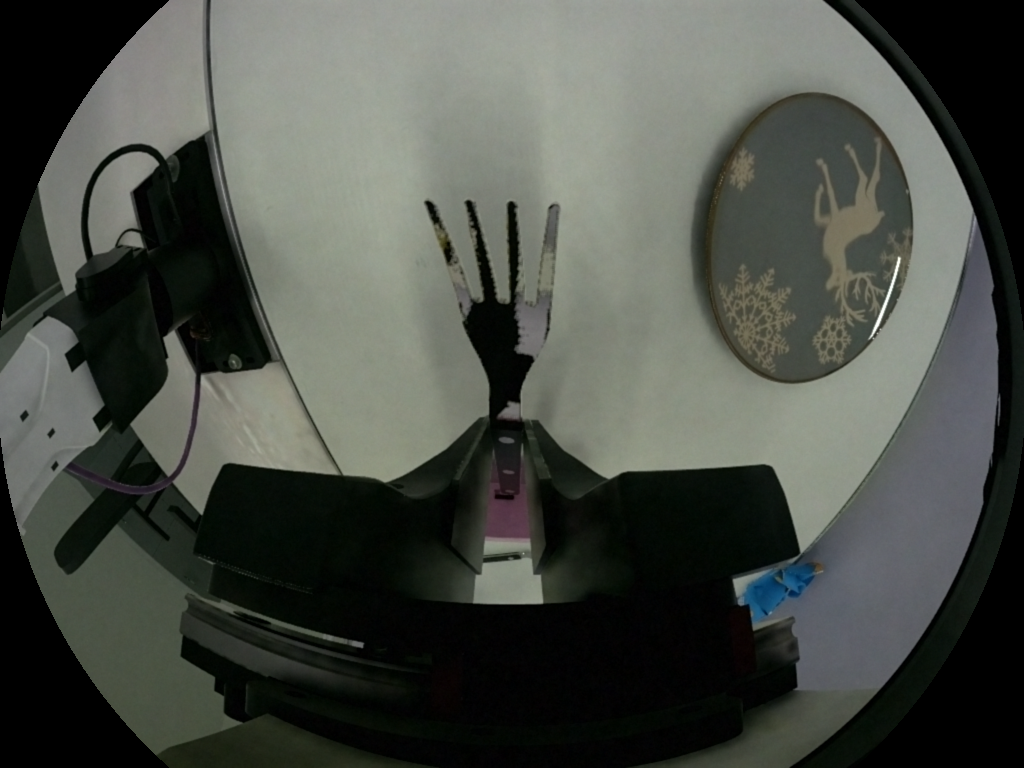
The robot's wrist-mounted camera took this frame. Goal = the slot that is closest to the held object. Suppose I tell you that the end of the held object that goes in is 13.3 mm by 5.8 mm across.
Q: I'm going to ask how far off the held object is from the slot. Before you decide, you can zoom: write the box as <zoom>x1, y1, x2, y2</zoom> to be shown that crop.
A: <zoom>460, 430, 560, 530</zoom>
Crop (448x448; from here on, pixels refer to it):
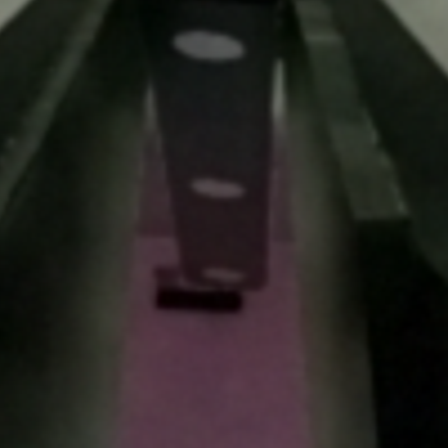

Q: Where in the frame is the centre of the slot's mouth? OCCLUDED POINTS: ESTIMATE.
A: [196, 289]

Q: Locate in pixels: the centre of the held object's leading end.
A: [226, 274]

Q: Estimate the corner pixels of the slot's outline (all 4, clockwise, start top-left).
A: [151, 265], [244, 268], [242, 313], [148, 309]

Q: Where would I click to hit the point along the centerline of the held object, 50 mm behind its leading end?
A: [222, 185]

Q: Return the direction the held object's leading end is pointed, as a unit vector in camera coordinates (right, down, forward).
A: [0.01, 0.50, 0.86]

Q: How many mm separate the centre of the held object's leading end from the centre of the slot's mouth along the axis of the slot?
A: Can't tell exactly from nearly end-on: about 0 to 26 mm. A look from the side would help.

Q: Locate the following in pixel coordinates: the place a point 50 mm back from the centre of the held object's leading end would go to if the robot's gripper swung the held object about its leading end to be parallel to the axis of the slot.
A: [224, 187]

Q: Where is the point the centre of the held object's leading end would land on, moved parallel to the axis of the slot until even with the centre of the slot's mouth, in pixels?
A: [226, 288]

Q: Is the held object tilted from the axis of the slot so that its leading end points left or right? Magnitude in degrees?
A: 0°

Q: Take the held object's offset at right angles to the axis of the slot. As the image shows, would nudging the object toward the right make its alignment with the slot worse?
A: Yes
